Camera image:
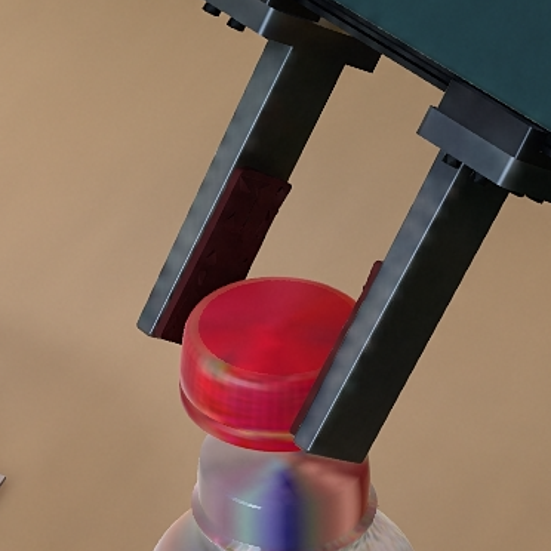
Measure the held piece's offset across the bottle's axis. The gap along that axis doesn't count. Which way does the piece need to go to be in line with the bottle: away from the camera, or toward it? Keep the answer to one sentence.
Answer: It needs to go away from the camera.
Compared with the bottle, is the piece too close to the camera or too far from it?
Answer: Too close
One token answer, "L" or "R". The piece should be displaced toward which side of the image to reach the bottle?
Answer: R
